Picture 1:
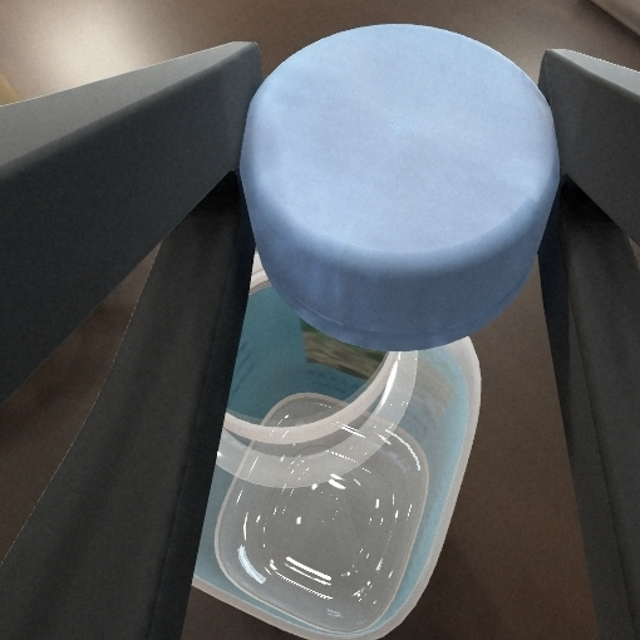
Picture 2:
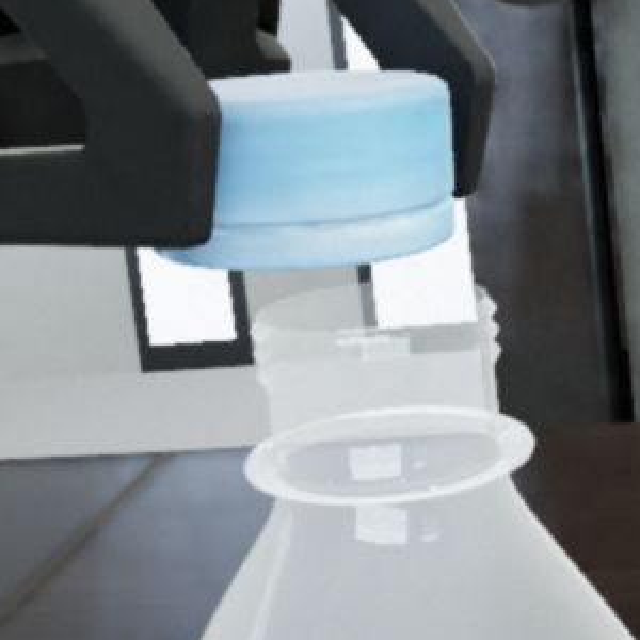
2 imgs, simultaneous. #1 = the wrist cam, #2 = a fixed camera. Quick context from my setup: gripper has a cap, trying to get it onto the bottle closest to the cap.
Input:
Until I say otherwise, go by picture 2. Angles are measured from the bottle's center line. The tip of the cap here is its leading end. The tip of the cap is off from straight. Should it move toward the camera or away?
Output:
toward
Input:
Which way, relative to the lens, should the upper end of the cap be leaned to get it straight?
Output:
Away from the lens
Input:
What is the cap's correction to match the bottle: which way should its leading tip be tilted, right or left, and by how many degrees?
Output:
Right, 4 degrees
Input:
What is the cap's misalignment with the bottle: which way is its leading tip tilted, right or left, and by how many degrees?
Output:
Left, 4 degrees
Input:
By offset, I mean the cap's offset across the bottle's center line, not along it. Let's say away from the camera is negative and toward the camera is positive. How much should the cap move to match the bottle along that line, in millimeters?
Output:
-12.0 mm
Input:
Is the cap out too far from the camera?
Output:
No
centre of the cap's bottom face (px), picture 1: (396, 217)
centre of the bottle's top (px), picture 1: (288, 305)
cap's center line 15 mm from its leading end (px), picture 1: (400, 130)
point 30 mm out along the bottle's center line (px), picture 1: (262, 166)
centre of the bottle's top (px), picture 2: (371, 308)
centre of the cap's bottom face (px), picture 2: (302, 239)
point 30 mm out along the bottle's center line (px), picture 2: (339, 34)
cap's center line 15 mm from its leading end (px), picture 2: (294, 91)
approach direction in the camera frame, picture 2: [0.13, 0.98, 0.15]
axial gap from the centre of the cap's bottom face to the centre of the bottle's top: 10.3 mm
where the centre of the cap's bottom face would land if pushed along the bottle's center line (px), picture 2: (314, 338)
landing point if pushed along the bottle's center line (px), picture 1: (392, 258)
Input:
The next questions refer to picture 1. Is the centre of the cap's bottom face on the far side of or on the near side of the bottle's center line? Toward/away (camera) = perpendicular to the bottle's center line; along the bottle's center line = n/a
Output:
far side
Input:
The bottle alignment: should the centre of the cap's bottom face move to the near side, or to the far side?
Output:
near side
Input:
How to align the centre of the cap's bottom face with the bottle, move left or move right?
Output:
left
